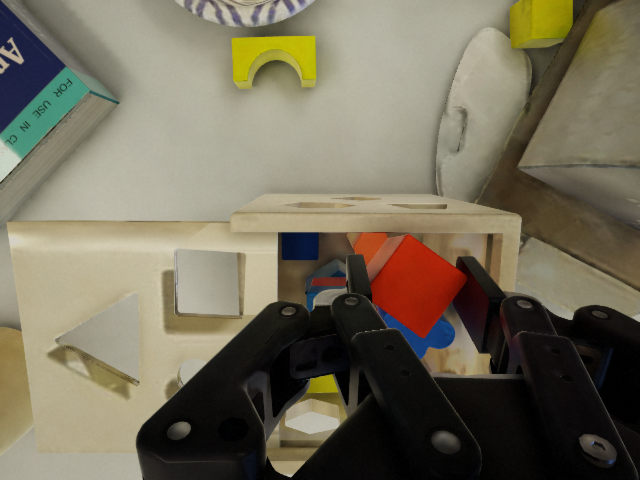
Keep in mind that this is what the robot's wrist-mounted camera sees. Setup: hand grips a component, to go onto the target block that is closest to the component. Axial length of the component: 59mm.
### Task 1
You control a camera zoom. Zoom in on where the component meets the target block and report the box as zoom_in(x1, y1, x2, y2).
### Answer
zoom_in(310, 150, 520, 360)
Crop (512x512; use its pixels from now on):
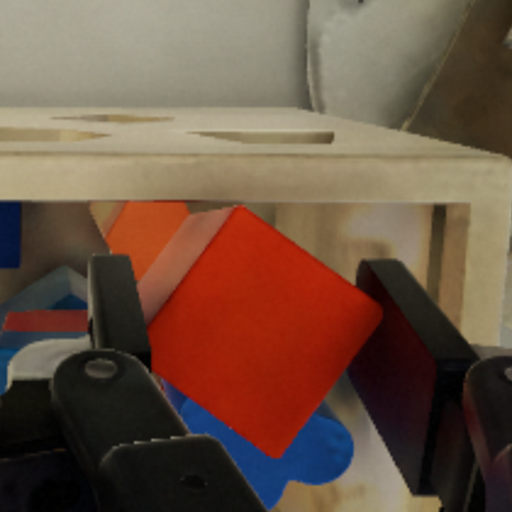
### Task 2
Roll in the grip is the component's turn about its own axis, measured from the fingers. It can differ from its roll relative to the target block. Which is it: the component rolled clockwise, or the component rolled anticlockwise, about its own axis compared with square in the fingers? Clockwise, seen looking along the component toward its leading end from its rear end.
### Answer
Clockwise
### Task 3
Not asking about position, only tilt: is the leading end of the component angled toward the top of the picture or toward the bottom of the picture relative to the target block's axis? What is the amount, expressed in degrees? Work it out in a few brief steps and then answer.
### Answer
Leading end at [204, 306]
50 mm back along its center line: [252, 326]
If it were straight, that would be at [264, 386]
The difference has a component of 58.0 px toward the top of the picture
At about 5.9 px/mm, that's 58.0 / 5.9 = 9.8 mm
Its rear end leans asin(9.8 / 50) = 11° that way, so its leading end points toward the bottom of the picture
Answer: Down, 11°
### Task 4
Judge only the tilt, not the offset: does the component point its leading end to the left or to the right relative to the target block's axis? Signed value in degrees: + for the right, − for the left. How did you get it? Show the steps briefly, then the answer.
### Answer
Leading end at [204, 306]
50 mm back along its center line: [252, 326]
If it were straight, that would be at [264, 386]
The difference has a component of 13.2 px to the left
At about 6.11 px/mm, that's 13.2 / 6.11 = 2.2 mm
Its rear end leans asin(2.2 / 50) = 3° that way, so its leading end points to the right
Answer: 3
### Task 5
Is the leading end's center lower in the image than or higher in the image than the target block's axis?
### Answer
Lower
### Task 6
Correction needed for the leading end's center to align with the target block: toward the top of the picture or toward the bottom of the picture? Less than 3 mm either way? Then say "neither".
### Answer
neither
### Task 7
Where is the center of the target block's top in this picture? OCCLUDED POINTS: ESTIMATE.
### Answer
[154, 239]
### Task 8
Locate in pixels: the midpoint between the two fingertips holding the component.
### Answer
[238, 305]
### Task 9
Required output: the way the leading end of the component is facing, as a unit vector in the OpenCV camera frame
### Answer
[0.03, 0.02, 1.00]
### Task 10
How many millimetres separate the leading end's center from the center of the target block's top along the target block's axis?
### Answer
Can't tell exactly from nearly end-on: roughly 42 to 71 mm. A look from the side would settle it.
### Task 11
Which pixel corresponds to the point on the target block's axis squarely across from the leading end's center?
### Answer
[200, 300]
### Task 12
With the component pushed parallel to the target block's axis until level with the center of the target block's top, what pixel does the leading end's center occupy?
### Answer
[158, 243]
